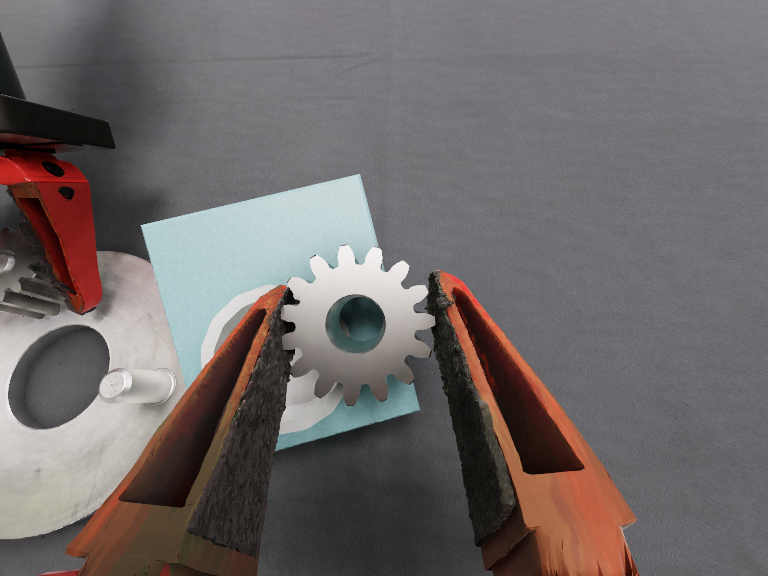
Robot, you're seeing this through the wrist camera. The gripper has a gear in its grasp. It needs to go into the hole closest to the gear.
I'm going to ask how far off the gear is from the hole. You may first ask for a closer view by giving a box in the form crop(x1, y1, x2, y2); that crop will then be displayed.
crop(180, 130, 600, 550)
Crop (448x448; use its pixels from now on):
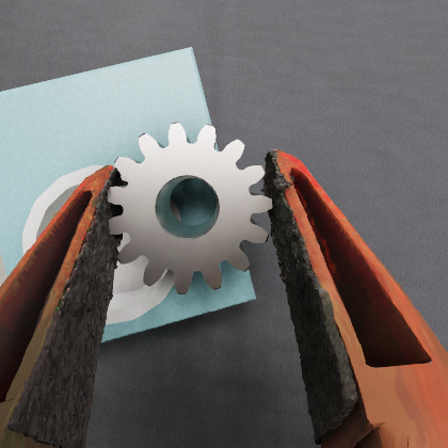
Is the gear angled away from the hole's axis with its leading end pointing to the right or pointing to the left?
right
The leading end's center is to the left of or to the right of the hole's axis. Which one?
right
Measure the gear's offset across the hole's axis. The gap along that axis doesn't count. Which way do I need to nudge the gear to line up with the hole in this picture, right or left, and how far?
Left, 30 mm
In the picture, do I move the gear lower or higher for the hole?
Move it lower in the picture.
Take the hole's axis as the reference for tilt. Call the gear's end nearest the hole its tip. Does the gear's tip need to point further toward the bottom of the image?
No
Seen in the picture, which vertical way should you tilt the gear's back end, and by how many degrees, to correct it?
Down, 3.3°
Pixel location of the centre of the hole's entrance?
[105, 245]
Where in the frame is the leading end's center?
[193, 201]
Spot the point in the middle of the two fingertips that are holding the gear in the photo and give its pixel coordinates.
[190, 189]
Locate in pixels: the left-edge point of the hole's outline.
[35, 246]
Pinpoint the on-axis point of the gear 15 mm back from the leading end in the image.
[190, 204]
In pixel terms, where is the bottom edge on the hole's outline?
[105, 312]
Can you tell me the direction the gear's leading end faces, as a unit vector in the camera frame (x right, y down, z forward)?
[-0.01, 0.04, 1.00]
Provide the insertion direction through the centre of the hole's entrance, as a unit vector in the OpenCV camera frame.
[-0.07, -0.02, 1.00]
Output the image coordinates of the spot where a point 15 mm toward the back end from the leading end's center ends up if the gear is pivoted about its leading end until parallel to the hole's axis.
[193, 207]
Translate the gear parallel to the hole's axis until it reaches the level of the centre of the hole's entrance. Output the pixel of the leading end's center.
[193, 198]
